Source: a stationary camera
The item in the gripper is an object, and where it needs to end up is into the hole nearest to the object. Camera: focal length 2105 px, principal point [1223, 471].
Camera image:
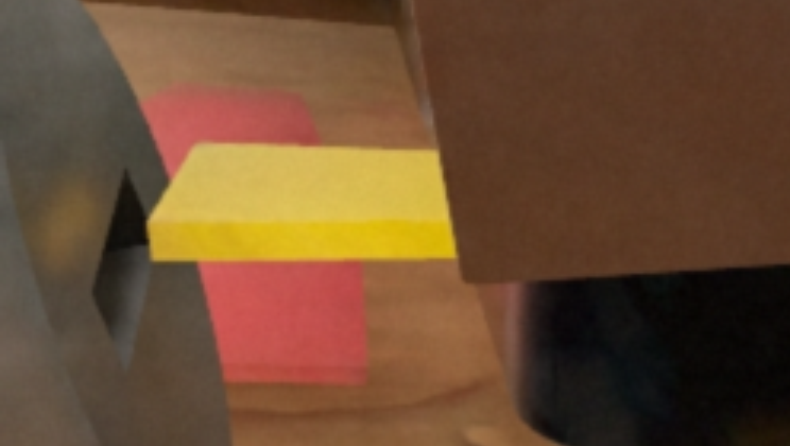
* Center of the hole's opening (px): [126, 266]
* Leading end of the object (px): [174, 198]
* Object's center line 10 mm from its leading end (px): [342, 201]
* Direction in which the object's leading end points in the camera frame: [-0.97, 0.02, -0.25]
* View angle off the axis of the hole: 76 deg
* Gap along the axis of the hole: 4.3 mm
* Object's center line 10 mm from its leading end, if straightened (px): [336, 166]
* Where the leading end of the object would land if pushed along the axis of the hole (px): [103, 212]
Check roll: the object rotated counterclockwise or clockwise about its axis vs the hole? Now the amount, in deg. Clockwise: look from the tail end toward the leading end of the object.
Clockwise, 6 deg
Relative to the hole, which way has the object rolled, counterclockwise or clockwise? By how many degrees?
Clockwise, 6 deg
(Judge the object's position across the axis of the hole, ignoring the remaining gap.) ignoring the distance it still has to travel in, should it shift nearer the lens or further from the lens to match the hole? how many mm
further from the lens, 1.5 mm
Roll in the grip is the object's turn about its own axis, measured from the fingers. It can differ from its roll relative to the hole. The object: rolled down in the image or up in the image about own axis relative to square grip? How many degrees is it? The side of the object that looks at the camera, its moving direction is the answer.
Up, 7 deg
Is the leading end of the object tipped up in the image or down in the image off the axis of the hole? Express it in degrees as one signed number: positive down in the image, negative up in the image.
-13
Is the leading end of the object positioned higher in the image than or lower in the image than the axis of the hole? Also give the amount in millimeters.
Higher, 3.6 mm
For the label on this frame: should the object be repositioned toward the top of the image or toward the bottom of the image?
Bottom
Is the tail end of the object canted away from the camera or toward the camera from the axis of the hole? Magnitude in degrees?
0 deg
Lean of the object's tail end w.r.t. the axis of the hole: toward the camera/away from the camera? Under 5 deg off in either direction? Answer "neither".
neither
